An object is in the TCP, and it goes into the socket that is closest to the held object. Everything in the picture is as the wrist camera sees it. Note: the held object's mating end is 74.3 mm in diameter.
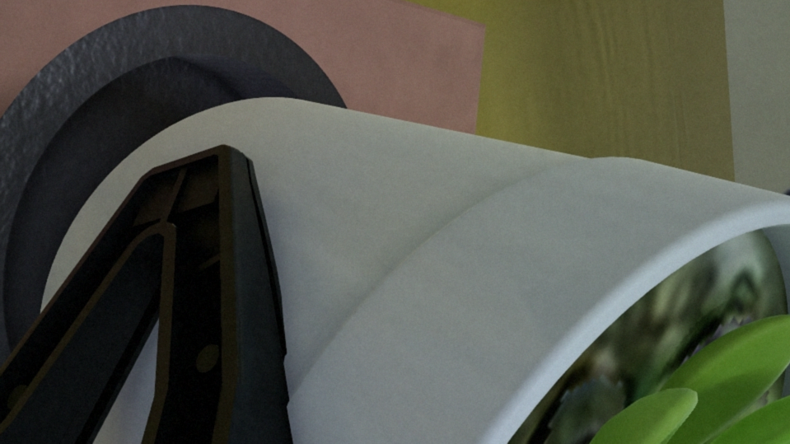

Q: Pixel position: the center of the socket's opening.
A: (205, 265)
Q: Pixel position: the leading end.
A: (241, 294)
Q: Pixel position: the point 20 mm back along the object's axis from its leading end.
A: (307, 344)
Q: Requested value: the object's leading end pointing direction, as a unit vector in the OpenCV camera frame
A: [-0.65, -0.32, 0.69]
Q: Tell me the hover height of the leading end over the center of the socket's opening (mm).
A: 11.5
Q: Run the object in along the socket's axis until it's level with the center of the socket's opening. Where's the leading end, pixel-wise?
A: (198, 284)
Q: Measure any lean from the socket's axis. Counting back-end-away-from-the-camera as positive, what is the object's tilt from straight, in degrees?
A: -5 degrees
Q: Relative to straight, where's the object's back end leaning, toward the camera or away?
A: It's leaning toward the camera.
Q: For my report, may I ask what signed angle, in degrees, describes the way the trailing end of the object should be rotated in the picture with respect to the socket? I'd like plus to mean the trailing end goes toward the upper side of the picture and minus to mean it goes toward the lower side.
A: +14°
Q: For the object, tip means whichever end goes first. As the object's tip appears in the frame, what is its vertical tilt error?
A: Tip tilted up
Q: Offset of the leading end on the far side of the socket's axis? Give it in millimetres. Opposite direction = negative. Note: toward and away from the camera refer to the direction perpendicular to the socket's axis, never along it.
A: -0.5
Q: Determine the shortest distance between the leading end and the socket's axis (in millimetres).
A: 3.5
